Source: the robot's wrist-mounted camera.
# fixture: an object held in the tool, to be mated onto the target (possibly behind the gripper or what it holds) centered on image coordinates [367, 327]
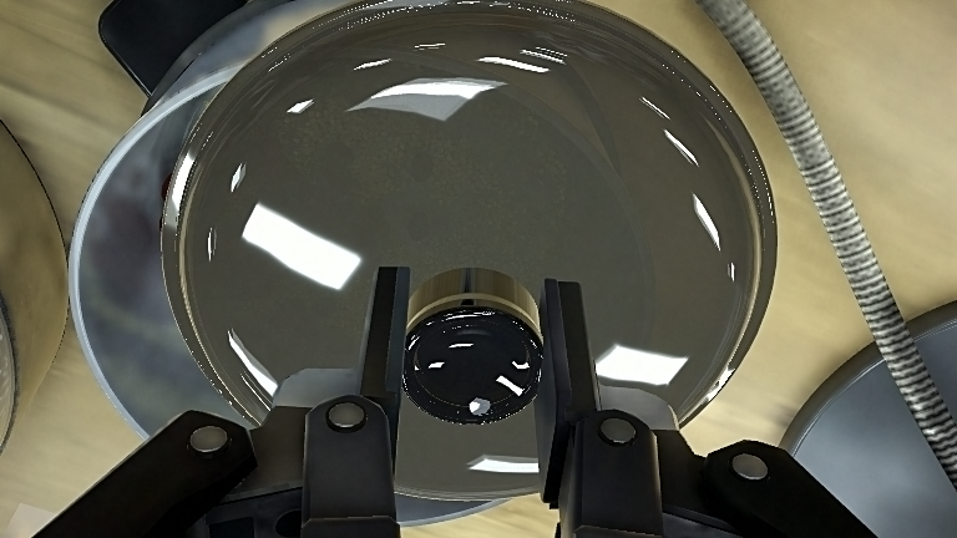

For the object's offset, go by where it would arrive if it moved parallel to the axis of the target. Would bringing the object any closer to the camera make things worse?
Yes
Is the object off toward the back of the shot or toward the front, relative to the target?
Toward the front
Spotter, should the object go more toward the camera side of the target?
No
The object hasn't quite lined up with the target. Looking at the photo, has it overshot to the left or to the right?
It has overshot to the right.
